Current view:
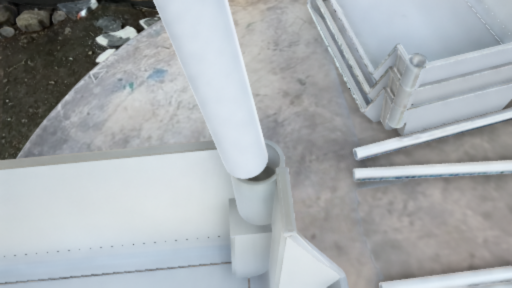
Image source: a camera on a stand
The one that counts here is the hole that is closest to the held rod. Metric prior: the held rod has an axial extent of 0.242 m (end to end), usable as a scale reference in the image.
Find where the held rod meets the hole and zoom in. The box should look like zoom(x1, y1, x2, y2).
zoom(120, 30, 310, 220)
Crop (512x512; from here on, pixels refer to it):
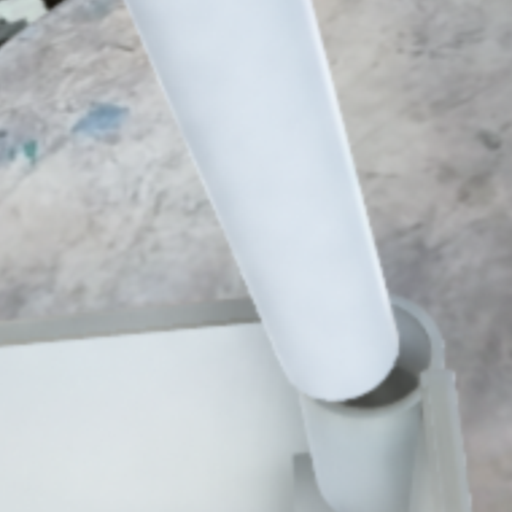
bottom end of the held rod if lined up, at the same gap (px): [367, 343]

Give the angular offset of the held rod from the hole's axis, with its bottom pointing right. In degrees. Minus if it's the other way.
6

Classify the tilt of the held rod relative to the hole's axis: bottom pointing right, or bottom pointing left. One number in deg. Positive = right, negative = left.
6
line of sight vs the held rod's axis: 32 degrees
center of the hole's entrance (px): [368, 352]
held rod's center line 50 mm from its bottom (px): [238, 52]
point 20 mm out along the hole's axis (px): [357, 254]

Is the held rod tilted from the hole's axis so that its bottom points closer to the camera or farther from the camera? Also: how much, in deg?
farther, 1 degree
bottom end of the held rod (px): [339, 348]
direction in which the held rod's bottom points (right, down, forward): [0.15, 0.53, 0.83]
